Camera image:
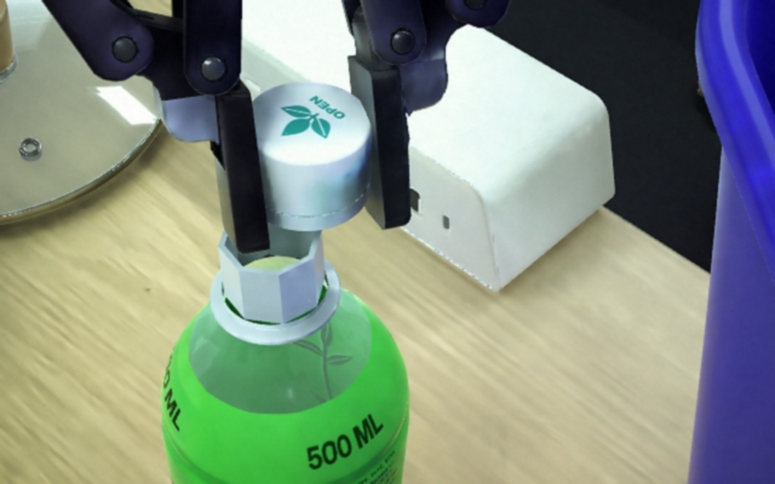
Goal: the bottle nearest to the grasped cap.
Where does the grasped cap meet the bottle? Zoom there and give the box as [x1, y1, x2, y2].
[180, 70, 470, 360]
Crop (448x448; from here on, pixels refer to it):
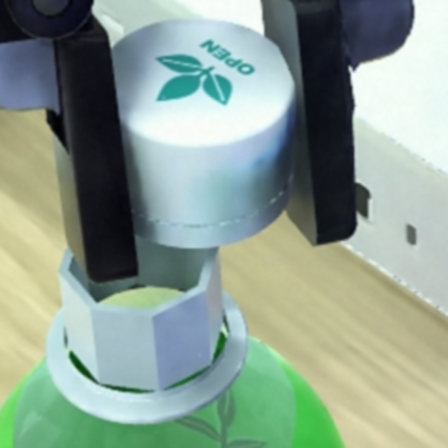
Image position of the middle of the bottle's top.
[139, 258]
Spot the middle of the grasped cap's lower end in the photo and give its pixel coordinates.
[196, 182]
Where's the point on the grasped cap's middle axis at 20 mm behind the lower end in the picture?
[195, 81]
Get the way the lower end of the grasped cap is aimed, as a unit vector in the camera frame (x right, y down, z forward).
[-0.04, 0.72, 0.70]
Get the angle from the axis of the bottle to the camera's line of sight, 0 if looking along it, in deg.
44°
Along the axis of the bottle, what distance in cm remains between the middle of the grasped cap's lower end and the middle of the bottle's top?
0.7 cm
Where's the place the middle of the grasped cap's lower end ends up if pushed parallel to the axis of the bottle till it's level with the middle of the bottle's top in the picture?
[198, 213]
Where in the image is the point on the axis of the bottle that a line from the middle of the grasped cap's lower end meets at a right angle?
[135, 227]
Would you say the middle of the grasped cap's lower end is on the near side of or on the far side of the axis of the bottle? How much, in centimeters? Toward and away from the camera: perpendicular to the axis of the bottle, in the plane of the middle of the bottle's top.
Far side, 0.9 cm
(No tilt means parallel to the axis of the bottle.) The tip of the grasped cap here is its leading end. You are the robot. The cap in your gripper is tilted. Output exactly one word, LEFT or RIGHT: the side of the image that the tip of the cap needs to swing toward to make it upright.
RIGHT
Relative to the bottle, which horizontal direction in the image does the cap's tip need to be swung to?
Right
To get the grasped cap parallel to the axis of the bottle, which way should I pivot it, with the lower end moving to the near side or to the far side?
Far side
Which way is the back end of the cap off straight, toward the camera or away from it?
Away from the camera, by 2°.
